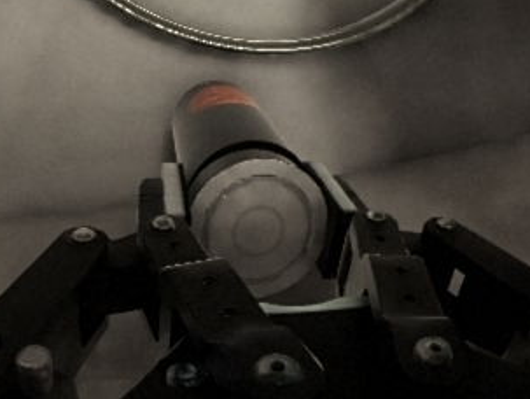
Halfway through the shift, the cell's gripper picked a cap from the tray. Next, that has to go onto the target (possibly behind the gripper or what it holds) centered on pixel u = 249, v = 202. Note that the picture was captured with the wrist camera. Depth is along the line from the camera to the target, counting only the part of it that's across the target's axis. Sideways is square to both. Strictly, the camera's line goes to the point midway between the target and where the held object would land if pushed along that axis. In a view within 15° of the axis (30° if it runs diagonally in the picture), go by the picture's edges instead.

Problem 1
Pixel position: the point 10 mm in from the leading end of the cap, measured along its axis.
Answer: [256, 228]
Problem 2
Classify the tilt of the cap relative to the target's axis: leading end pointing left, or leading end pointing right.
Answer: left
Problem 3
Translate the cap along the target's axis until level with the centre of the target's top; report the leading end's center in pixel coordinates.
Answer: [244, 204]
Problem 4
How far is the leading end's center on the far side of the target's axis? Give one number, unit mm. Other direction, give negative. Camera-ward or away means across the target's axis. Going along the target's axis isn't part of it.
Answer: +0.1
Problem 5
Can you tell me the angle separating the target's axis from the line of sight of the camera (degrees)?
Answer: 27
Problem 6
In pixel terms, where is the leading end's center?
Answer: [249, 216]
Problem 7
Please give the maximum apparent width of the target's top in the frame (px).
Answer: 130
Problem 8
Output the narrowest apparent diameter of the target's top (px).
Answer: 114
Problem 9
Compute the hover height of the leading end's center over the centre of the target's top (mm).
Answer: 8.6
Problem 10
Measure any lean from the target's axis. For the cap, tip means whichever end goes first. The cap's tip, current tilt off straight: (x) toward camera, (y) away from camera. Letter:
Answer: y
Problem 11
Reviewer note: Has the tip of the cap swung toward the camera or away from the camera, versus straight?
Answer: The tip has swung 7° away from the camera.
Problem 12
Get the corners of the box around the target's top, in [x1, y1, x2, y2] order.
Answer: [183, 140, 312, 258]
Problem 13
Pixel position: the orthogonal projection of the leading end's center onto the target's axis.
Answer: [254, 214]
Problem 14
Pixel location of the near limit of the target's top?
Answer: [226, 145]
